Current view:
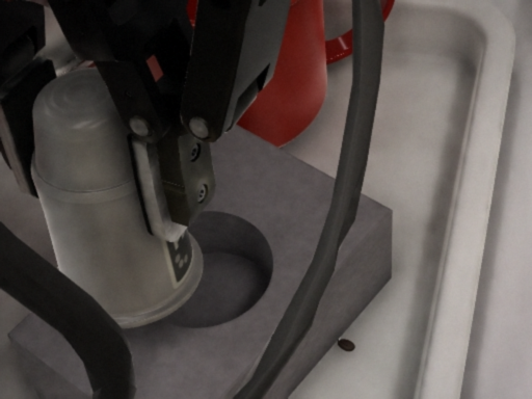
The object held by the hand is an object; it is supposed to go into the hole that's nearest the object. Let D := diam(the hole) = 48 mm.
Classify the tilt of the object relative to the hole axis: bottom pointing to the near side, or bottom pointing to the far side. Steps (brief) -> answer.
Bottom at (130, 274)
50 mm back along its center line: (98, 152)
If it were straight, that would be at (98, 170)
The difference has a component of 19.1 px to the far side
At about 2.61 px/mm, that's 19.1 / 2.61 = 7.3 mm
Its tail end leans asin(7.3 / 50) = 8° that way, so its bottom points to the near side
Answer: Near side
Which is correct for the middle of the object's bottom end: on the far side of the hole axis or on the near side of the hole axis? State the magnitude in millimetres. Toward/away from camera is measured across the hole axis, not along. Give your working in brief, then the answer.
Bottom at (130, 274), hole at (202, 267)
Gap along the axis ≈ 19.9 mm
Pushed straight in, it lands at (141, 309)
Its miss has a component of 24.9 px to the near side
Scale that way ≈ 2.45 px/mm
Offset = 24.9 / 2.45 = 10.2 mm
Answer: Near side, 10.2 mm
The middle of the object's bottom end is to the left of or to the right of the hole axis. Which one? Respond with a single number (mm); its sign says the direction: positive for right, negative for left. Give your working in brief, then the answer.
Bottom at (130, 274), hole at (202, 267)
Gap along the axis ≈ 19.9 mm
Pushed straight in, it lands at (141, 309)
Its miss has a component of 69.5 px left
Scale that way ≈ 3.03 px/mm
Offset = 69.5 / 3.03 = 22.9 mm
Answer: -22.9
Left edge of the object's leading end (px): (57, 292)
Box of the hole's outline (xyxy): [131, 211, 272, 327]
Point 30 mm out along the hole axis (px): (189, 211)
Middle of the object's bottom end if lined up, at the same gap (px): (194, 231)
